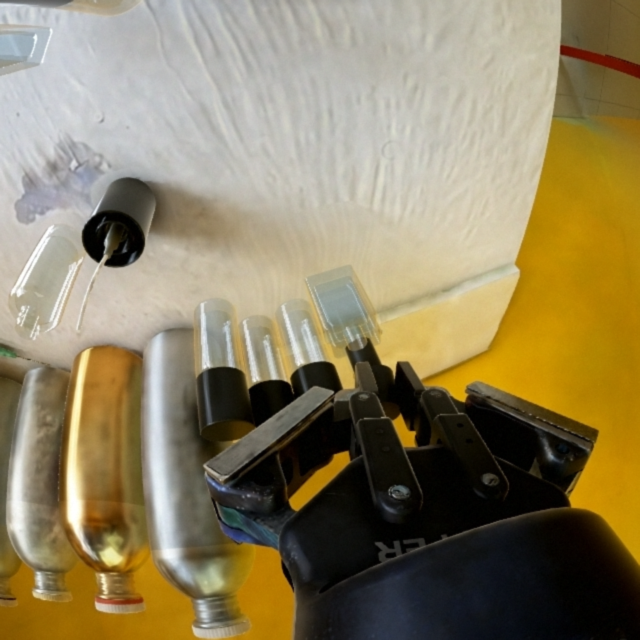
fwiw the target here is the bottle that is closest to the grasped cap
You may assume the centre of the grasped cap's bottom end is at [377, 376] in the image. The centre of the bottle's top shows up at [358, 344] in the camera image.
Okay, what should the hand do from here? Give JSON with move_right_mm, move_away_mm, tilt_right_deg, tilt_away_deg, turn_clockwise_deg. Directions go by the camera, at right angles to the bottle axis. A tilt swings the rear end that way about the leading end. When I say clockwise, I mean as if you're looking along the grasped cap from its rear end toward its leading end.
{"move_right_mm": -3.1, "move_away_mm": -3.4, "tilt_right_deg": 10, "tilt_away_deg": 19, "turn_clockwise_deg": 0}
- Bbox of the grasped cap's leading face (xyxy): [361, 364, 393, 387]
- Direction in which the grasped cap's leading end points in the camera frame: [0.00, -0.58, 0.81]
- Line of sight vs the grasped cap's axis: 47°
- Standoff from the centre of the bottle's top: 23.3 mm
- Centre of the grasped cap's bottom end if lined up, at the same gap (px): [371, 376]
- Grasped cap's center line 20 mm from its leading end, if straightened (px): [390, 405]
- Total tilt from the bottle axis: 22°
